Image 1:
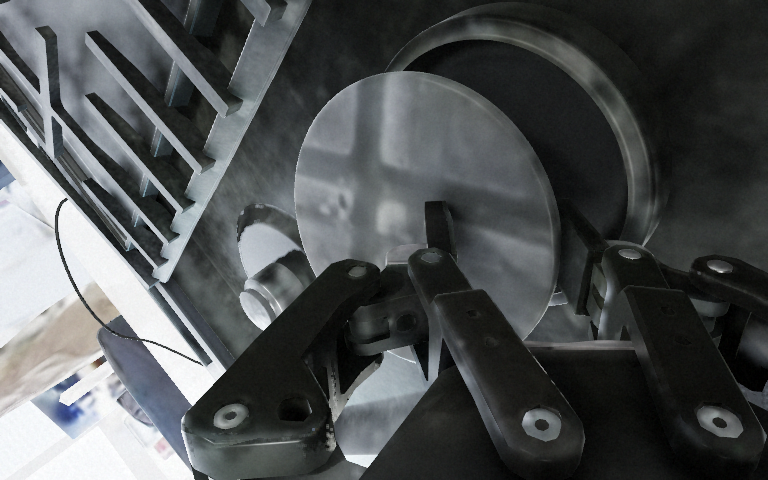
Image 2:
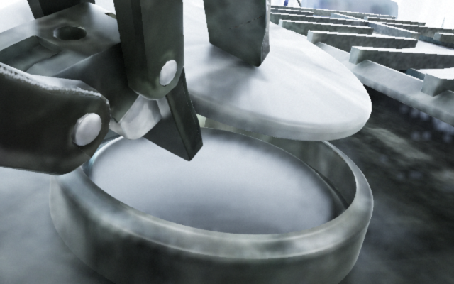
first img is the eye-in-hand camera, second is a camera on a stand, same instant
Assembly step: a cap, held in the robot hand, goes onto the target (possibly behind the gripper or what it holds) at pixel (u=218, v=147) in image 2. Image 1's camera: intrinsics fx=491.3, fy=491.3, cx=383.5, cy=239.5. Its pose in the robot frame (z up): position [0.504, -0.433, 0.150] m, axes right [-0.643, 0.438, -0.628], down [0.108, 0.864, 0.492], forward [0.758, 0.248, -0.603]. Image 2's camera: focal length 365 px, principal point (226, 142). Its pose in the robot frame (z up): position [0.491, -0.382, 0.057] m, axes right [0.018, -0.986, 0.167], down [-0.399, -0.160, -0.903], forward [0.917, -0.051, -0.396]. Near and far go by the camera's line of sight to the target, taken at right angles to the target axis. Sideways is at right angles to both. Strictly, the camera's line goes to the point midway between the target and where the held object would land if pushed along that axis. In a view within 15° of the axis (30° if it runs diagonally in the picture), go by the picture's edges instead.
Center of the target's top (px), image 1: (482, 182)
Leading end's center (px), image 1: (411, 228)
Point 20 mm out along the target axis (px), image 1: (455, 205)
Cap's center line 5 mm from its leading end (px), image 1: (403, 232)
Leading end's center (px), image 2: (233, 56)
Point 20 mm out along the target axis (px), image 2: (226, 100)
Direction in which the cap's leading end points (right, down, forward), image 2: [-0.32, 0.79, 0.52]
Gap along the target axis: 35 mm
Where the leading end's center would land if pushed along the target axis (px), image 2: (219, 136)
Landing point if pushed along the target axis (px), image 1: (460, 188)
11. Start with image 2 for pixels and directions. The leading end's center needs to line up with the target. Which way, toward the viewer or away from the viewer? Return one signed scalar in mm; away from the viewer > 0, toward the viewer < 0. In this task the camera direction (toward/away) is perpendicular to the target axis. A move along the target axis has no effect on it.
-11
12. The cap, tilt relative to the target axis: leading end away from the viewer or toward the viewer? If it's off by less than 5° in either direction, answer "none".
Away
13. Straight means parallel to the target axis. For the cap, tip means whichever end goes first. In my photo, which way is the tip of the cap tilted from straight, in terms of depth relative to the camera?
Away from the camera
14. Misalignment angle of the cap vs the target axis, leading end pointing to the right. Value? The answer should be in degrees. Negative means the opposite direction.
-10
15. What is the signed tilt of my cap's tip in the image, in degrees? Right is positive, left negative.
-10°
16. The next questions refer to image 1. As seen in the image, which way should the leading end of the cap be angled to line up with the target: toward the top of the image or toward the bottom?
top
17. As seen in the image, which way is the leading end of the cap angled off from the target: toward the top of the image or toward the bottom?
bottom
